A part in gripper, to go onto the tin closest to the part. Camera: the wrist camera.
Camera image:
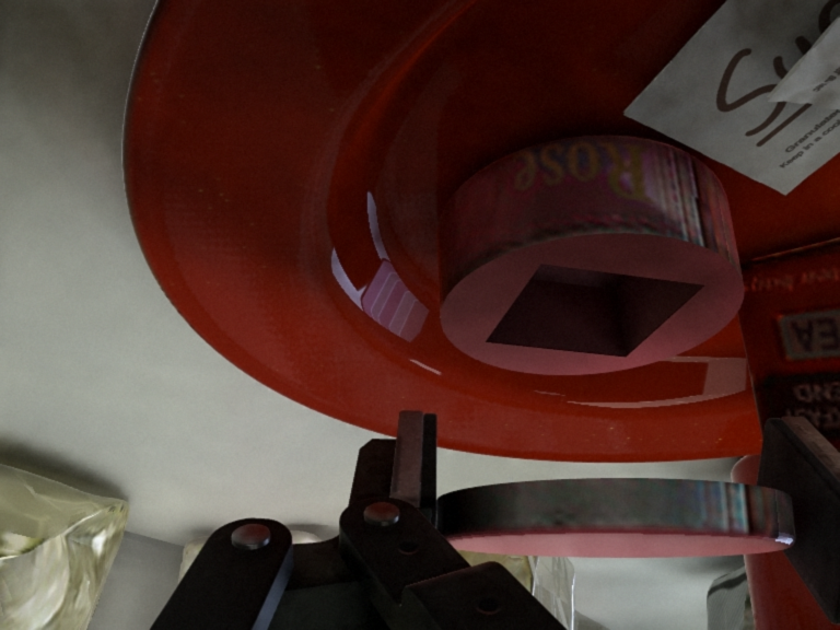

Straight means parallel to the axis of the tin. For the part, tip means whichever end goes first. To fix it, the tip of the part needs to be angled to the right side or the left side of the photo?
It needs to be angled to the left side.
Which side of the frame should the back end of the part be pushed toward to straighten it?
Right
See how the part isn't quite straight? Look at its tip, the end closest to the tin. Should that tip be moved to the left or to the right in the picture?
Left
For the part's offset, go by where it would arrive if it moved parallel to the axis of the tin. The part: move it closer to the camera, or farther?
Farther
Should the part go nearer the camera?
No
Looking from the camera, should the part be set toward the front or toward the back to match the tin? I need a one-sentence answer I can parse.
It should be set toward the back.
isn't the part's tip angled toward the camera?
yes
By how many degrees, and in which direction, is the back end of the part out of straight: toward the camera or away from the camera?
8°, away from the camera
